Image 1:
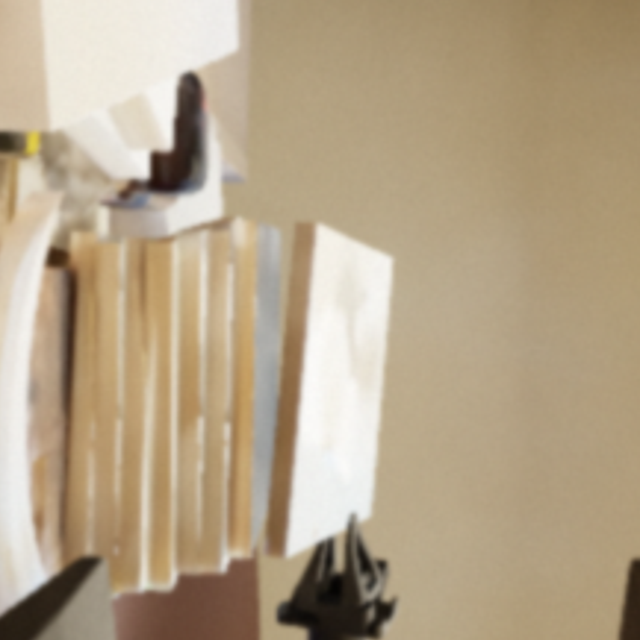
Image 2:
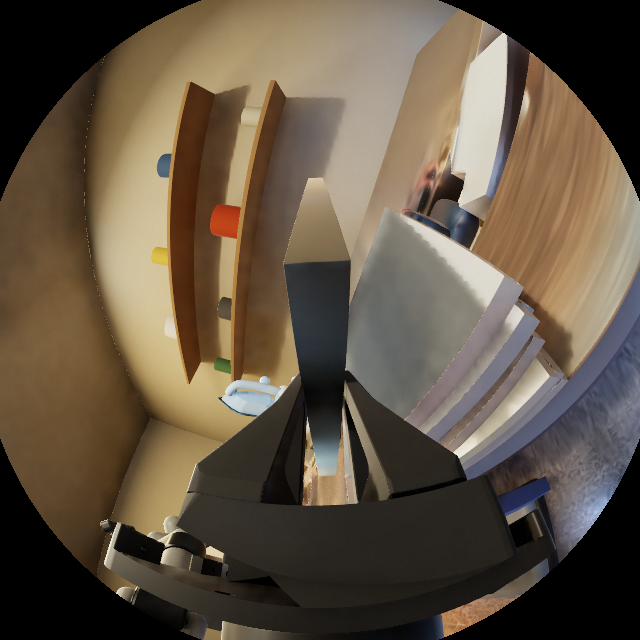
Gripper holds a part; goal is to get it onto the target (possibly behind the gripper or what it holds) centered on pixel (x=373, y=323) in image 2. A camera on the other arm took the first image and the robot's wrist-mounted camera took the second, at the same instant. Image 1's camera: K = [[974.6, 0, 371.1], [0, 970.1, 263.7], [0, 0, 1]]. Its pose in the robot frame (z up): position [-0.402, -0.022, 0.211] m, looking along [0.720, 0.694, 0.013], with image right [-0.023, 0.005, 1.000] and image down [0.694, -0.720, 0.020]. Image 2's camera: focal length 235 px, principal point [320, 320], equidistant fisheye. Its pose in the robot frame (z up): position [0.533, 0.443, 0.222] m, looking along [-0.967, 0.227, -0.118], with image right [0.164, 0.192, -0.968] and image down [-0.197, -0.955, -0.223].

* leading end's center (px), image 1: [327, 385]
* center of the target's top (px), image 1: [268, 371]
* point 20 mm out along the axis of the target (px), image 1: [290, 372]
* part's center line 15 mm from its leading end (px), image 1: [343, 386]
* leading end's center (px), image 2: [330, 313]
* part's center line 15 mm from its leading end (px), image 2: [315, 313]
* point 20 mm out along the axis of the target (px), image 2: [357, 319]
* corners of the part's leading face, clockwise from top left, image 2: [322, 177], [351, 260], [336, 475], [327, 321]
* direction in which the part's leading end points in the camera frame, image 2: [1.00, -0.04, -0.01]
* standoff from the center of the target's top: 53 mm
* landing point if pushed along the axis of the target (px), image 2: [377, 324]
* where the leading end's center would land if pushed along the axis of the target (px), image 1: [268, 384]
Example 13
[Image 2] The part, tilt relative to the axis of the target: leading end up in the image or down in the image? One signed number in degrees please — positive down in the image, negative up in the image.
-16
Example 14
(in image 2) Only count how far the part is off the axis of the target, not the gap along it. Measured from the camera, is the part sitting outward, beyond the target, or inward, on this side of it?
Inward
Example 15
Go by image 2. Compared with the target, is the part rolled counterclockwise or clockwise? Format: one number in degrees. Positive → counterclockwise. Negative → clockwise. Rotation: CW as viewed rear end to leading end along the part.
-6
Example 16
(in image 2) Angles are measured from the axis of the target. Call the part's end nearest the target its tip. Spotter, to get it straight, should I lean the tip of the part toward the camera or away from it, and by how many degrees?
Away from the camera, 7°
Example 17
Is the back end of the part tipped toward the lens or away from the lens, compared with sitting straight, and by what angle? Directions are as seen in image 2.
Away from the lens, 7°
